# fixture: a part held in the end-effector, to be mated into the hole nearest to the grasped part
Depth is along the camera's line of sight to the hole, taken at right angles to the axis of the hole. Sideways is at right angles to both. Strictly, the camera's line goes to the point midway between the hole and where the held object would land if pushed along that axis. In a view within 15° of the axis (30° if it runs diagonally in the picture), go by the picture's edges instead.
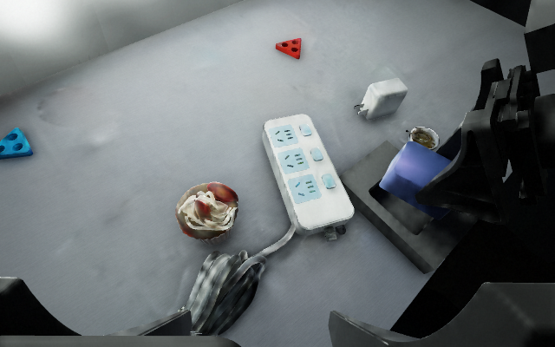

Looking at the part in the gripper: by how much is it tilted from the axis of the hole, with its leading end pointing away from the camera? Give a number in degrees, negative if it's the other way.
-5

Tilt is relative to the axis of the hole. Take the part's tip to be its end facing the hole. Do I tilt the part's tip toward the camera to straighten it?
No.

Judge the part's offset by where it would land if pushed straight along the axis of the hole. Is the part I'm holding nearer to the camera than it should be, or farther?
It's farther than it should be.

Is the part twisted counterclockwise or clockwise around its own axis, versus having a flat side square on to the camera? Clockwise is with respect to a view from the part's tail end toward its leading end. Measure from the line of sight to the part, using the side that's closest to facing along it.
counterclockwise

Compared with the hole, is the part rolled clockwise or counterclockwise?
counterclockwise

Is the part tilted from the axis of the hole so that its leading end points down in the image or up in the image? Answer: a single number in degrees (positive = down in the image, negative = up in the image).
+1

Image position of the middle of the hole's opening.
[405, 199]

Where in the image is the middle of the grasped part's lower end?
[414, 187]

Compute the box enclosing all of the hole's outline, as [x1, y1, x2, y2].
[366, 166, 444, 237]

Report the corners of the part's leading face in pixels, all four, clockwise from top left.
[393, 156], [450, 187], [439, 222], [377, 186]

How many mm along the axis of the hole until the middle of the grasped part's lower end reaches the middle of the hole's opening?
23.3 mm
